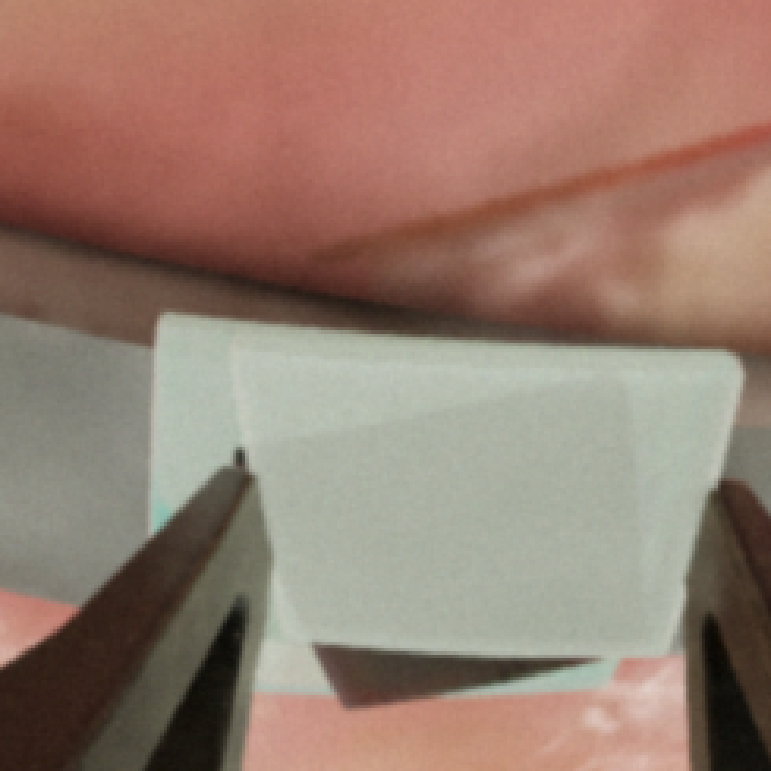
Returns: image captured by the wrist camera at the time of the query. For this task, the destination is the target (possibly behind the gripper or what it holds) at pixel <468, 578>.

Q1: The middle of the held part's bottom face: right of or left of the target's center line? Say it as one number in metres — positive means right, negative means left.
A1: 0.003
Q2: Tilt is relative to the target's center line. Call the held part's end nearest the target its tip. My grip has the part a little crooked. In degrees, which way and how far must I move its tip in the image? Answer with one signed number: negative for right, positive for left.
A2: 13°
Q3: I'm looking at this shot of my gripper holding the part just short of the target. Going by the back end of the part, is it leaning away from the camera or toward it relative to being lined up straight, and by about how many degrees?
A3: Away from the camera, 3°
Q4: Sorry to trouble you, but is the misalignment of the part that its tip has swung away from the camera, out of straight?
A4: No
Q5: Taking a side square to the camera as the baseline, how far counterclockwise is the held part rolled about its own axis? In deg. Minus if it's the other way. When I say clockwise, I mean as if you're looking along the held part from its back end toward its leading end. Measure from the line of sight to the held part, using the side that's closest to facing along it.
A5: 1
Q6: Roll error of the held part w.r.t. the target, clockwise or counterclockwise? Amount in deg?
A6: clockwise, 10°
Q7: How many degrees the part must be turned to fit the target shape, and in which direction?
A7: 10° counterclockwise
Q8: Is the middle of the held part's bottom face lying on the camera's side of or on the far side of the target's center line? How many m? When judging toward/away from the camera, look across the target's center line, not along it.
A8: camera's side, 0.019 m
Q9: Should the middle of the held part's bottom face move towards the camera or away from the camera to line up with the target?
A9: away
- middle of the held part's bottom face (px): x=480, y=519
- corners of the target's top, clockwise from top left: x=229, y=463, x=629, y=376, x=651, y=647, x=342, y=718
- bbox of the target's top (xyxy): [229, 376, 651, 718]
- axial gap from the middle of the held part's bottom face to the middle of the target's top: 0.008 m
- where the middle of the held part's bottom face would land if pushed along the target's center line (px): x=468, y=475
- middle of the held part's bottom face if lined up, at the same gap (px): x=479, y=621
